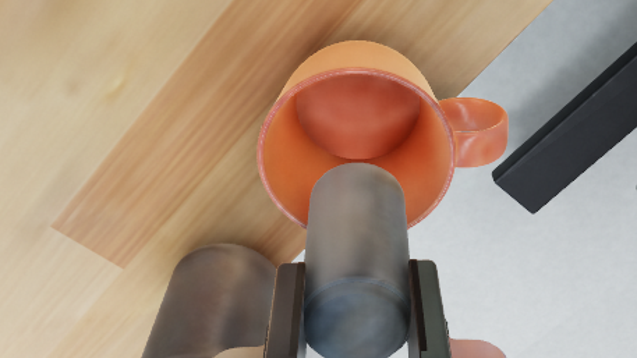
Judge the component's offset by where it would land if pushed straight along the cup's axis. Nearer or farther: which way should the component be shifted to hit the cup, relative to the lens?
Nearer

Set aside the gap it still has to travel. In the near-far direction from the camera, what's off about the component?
It's too far from the camera.
